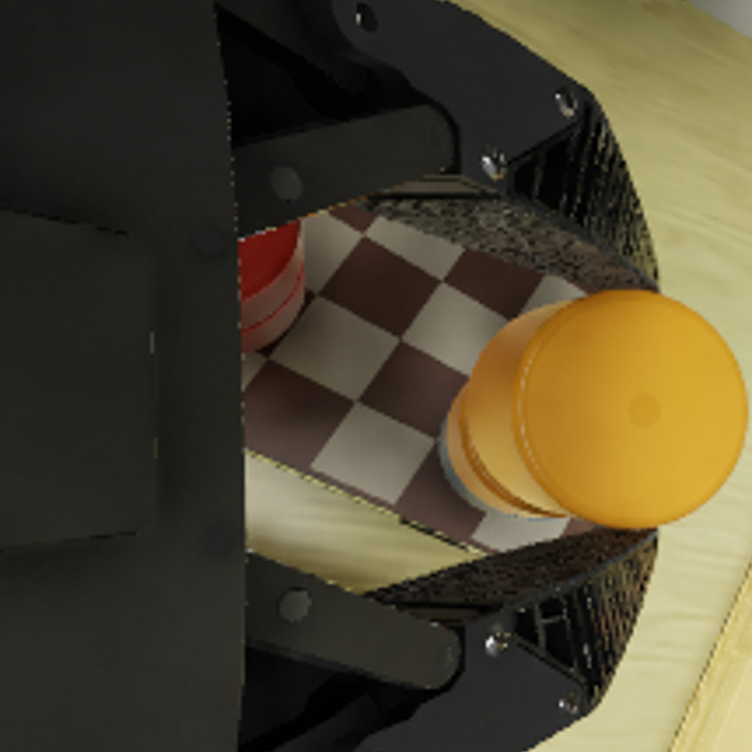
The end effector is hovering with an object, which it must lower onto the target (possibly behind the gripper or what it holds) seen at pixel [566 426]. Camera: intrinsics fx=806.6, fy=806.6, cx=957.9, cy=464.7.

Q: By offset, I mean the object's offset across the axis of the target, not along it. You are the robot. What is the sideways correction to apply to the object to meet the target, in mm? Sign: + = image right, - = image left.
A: +4 mm

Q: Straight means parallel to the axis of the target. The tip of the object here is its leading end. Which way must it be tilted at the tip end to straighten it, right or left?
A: right

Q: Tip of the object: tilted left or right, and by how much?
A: Left by 7°

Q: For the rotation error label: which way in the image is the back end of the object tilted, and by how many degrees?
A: Right, 7°

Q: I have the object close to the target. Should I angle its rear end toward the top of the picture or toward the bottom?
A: Top

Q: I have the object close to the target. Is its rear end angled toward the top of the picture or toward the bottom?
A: Bottom
